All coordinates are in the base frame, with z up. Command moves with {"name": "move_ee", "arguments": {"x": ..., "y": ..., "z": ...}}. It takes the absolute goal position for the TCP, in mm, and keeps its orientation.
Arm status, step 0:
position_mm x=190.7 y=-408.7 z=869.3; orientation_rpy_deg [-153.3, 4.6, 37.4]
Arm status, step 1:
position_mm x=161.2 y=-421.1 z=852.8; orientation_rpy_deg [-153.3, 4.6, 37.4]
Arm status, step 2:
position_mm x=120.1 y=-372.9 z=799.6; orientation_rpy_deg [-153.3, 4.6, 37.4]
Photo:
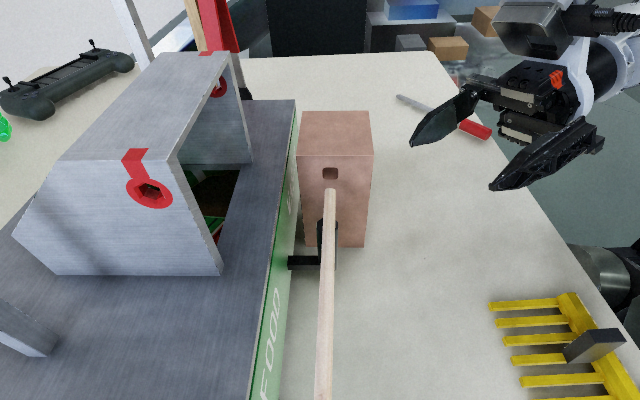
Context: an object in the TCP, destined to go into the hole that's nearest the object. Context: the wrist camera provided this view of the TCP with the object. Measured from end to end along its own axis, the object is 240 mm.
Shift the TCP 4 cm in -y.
{"name": "move_ee", "arguments": {"x": 120.1, "y": -412.9, "z": 799.6}}
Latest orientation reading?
[-153.3, 4.6, 37.4]
